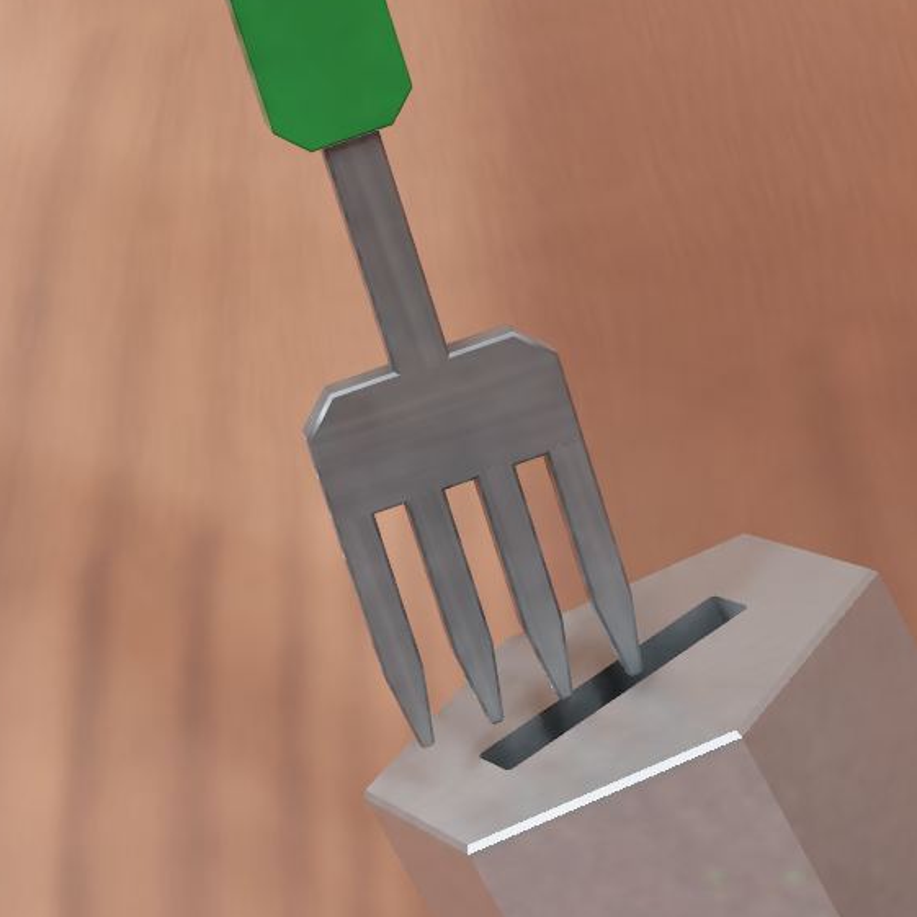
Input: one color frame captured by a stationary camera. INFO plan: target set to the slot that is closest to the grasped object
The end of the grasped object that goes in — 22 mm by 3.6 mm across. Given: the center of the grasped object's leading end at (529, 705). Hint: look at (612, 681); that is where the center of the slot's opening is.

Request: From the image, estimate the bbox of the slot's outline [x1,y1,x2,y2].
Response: [476, 594, 749, 771]

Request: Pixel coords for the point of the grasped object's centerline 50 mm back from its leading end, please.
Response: (354, 156)

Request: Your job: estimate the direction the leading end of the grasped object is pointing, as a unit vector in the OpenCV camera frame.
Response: [0.30, 0.92, 0.24]

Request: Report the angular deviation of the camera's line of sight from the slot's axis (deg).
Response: 70°

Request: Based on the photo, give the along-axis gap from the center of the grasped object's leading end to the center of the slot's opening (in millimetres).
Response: 3 mm

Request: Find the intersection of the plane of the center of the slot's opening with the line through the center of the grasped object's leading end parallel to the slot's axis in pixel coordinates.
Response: (544, 733)

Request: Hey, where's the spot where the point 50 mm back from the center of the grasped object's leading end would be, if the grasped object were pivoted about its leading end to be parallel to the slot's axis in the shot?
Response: (247, 200)

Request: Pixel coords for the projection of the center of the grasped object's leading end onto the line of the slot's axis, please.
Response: (597, 653)

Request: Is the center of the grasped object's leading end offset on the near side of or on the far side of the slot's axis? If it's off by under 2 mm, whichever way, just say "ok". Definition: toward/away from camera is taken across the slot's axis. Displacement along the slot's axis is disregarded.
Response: near side

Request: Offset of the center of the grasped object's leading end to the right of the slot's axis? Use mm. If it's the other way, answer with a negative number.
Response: -7

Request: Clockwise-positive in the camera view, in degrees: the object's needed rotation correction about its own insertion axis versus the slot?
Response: -14°

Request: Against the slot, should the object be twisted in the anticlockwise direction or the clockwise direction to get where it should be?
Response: anticlockwise
